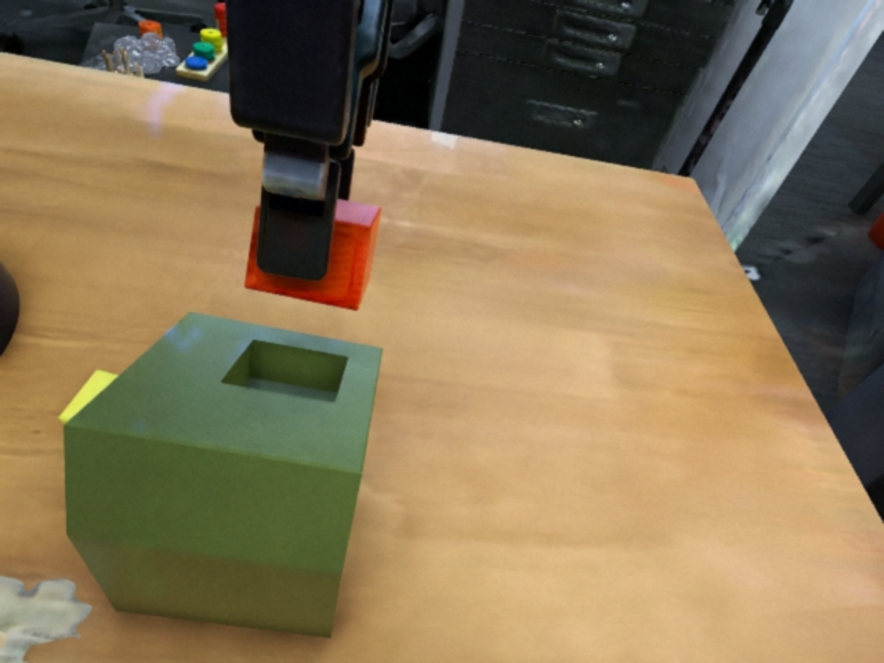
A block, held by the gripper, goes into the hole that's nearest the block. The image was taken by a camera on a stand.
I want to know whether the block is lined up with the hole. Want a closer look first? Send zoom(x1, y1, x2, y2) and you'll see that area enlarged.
zoom(210, 220, 490, 500)
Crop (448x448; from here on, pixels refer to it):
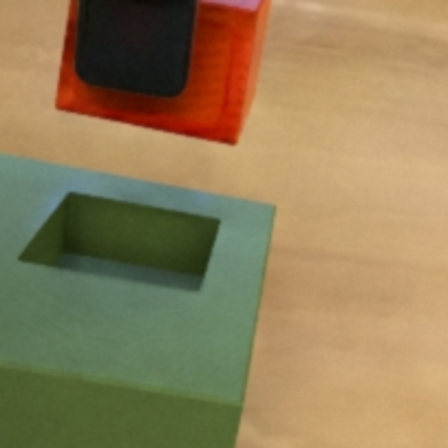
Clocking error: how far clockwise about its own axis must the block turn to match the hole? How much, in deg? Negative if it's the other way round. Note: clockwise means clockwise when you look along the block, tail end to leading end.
-1
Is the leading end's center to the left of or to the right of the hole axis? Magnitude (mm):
4 mm right
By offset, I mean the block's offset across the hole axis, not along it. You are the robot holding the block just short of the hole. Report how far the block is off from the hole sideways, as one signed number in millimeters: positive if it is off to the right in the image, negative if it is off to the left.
+4 mm
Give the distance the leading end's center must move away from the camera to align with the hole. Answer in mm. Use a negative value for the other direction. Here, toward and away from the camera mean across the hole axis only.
-1
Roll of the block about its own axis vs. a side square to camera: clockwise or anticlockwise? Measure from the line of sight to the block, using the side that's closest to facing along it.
Clockwise
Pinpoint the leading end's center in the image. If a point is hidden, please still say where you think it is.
(163, 103)
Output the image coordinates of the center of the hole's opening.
(128, 238)
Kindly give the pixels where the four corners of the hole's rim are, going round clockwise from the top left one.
(67, 190), (221, 219), (199, 293), (16, 260)
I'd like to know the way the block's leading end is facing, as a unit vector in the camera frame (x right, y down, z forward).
[-0.22, 0.91, 0.35]
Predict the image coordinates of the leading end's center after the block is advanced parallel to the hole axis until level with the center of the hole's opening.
(144, 238)
